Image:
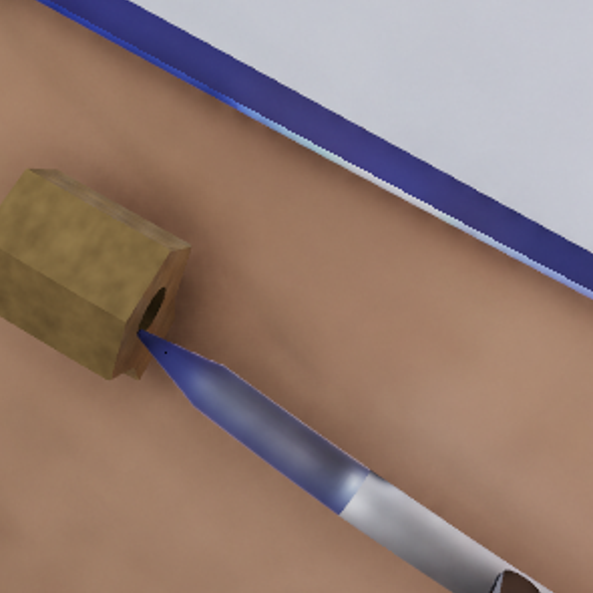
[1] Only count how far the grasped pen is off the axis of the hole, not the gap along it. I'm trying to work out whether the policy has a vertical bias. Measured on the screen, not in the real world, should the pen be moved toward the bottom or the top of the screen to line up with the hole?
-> Top
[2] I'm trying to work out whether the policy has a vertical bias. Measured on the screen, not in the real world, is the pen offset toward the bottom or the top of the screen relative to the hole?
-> Bottom
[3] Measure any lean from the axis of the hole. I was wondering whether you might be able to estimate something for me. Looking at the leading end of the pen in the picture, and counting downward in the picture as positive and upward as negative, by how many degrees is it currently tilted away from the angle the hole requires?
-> -9°
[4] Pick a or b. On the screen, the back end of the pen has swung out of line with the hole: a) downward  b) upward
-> a
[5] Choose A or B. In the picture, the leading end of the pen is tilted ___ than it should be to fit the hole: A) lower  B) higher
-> B
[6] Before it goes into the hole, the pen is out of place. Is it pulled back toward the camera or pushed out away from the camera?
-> Pulled back
